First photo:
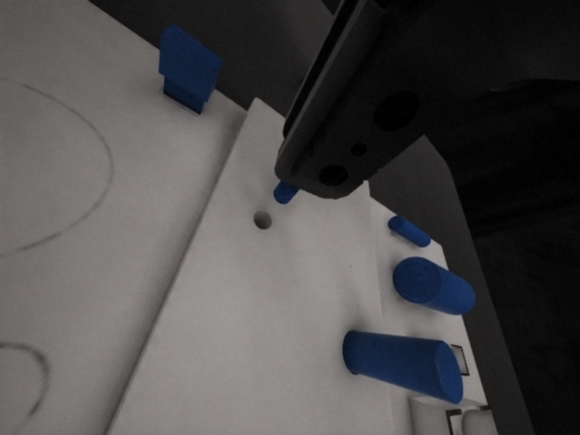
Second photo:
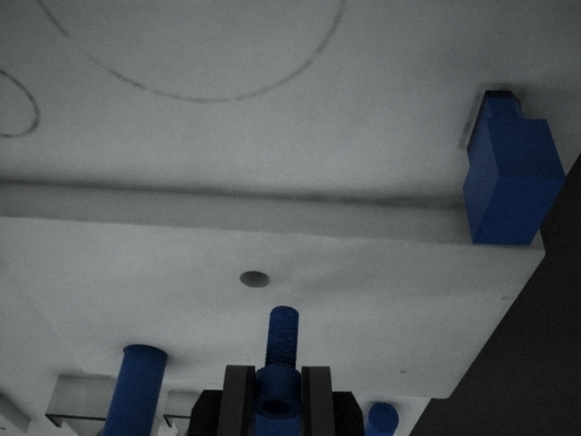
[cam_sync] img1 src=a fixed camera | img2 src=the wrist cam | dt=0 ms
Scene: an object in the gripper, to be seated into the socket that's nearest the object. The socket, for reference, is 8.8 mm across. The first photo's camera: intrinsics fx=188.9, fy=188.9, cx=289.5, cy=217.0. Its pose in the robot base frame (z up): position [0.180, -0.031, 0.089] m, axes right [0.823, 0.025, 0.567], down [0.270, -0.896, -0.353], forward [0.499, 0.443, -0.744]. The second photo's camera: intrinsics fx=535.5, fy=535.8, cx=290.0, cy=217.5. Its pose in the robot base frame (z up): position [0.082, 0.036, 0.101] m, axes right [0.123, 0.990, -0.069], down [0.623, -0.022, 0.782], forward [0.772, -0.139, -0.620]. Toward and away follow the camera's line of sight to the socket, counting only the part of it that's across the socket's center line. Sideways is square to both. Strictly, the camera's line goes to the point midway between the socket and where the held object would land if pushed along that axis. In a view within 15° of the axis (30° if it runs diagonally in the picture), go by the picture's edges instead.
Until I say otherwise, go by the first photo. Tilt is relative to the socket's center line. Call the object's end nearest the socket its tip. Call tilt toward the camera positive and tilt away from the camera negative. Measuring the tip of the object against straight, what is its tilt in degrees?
-5°
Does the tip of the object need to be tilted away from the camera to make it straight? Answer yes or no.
no
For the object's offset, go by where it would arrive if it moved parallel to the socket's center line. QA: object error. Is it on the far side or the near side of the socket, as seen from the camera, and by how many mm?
Far side, 9.0 mm
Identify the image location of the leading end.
(281, 196)
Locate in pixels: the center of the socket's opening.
(263, 219)
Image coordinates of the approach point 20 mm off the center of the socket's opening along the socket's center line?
(288, 200)
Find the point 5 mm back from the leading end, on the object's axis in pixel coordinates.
(286, 190)
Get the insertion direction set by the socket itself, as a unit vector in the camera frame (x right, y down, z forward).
[-0.57, 0.35, 0.74]
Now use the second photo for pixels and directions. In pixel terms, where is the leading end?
(284, 313)
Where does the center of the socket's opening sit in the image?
(255, 279)
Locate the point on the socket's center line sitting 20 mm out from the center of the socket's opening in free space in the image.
(246, 343)
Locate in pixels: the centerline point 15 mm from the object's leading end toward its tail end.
(280, 359)
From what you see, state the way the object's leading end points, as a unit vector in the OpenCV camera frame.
[0.06, -0.67, 0.74]
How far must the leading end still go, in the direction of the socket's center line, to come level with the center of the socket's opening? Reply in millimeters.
8.9 mm
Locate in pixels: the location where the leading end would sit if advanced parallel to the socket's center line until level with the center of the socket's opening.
(287, 286)
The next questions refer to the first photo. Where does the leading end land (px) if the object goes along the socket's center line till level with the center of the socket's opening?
(271, 204)
